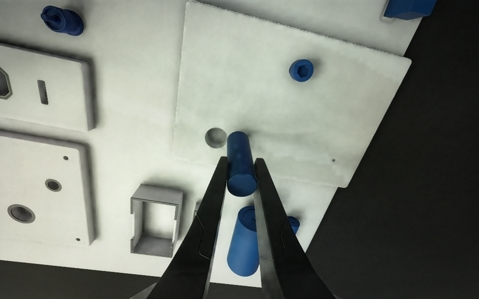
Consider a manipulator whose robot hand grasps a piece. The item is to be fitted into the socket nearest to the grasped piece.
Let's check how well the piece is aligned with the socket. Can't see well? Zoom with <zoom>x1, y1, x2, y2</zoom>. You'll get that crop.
<zoom>180, 100, 300, 220</zoom>
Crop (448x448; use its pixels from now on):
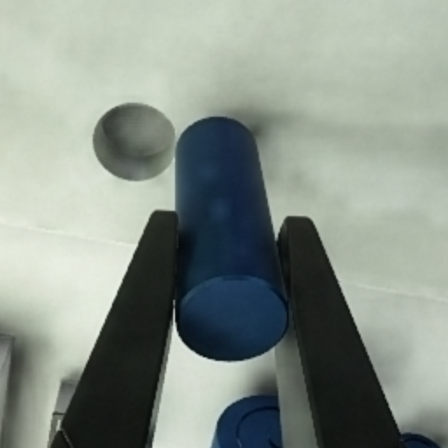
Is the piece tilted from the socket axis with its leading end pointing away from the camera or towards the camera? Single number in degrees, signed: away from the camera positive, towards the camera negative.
-7
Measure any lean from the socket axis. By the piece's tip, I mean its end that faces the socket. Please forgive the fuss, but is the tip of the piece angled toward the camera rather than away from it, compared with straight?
Yes
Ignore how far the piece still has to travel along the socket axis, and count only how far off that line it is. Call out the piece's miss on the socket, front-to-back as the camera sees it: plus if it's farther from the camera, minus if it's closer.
-2 mm
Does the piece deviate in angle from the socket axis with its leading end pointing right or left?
left
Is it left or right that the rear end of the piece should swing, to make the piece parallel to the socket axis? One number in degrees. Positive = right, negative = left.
-2
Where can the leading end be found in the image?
(216, 152)
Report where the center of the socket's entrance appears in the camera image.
(135, 143)
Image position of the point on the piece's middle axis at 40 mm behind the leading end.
(228, 281)
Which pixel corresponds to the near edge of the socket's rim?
(137, 103)
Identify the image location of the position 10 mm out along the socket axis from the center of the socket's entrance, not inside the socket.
(131, 161)
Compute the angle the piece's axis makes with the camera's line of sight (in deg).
29°
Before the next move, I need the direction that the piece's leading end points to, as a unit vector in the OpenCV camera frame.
[-0.05, -0.52, 0.85]
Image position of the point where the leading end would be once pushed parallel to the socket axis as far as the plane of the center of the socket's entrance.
(215, 141)
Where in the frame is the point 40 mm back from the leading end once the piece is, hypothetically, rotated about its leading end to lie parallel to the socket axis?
(223, 252)
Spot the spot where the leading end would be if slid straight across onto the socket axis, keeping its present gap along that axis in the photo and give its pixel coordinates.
(133, 153)
